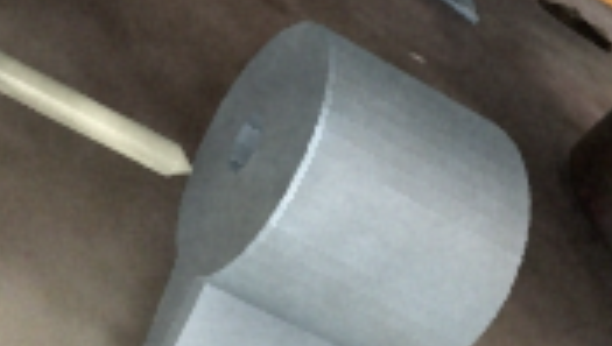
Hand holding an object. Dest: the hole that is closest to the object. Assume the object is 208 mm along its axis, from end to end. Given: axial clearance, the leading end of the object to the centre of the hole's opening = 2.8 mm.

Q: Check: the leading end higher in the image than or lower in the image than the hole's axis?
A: lower

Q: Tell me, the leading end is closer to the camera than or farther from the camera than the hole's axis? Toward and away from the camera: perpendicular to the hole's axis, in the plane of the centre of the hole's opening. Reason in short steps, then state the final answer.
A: Leading end at (193, 171), hole at (245, 142)
Gap along the axis ≈ 2.8 mm
Pushed straight in, it lands at (214, 182)
Its miss has a component of 10.6 px farther from the camera
Scale that way ≈ 3.02 px/mm
Offset = 10.6 / 3.02 = 3.5 mm
Final answer: farther

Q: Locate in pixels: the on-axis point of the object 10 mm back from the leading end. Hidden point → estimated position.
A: (118, 132)

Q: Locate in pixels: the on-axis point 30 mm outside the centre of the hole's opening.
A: (6, 15)

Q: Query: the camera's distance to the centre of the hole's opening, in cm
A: 8.2 cm

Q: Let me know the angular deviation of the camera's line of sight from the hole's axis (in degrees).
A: 70

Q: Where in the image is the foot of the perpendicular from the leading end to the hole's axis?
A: (224, 131)
